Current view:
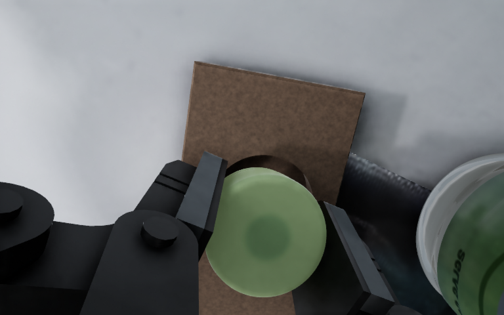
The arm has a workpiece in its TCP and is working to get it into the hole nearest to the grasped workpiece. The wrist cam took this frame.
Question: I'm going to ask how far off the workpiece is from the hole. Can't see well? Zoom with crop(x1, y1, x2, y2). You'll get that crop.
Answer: crop(150, 60, 360, 270)
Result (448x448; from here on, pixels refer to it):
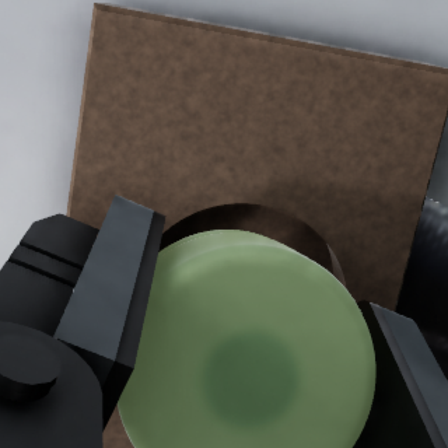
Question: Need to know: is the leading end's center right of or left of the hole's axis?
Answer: Left
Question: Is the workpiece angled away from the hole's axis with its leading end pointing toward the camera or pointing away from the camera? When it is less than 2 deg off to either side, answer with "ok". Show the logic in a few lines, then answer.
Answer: Leading end at [225, 340]
10 mm back along its center line: [238, 360]
If it were straight, that would be at [230, 379]
The difference has a component of 16.1 px toward the camera
At about 7.69 px/mm, that's 16.1 / 7.69 = 2.1 mm
Its rear end leans asin(2.1 / 10) = 12° that way, so its leading end points away from the camera
=> Away
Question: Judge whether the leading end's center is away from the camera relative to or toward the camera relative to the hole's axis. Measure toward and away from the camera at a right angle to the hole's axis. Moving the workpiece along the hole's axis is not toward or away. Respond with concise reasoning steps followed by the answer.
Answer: Leading end at [225, 340], hole at [238, 308]
Gap along the axis ≈ 19.0 mm
Pushed straight in, it lands at [218, 285]
Its miss has a component of 25.9 px toward the camera
Scale that way ≈ 5.91 px/mm
Offset = 25.9 / 5.91 = 4.4 mm
=> Toward
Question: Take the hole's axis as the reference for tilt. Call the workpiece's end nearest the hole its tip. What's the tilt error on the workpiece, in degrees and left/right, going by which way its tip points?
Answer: 7° left
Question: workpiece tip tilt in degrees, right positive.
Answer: -7
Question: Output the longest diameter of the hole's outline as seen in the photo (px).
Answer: 218 px
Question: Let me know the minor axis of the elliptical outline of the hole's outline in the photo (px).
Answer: 200 px
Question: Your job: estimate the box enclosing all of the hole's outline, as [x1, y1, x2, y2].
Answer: [129, 204, 346, 404]
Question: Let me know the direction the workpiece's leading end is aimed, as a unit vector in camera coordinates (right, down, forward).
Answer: [-0.14, -0.05, 0.99]
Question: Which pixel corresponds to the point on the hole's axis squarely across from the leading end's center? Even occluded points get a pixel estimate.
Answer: [250, 367]
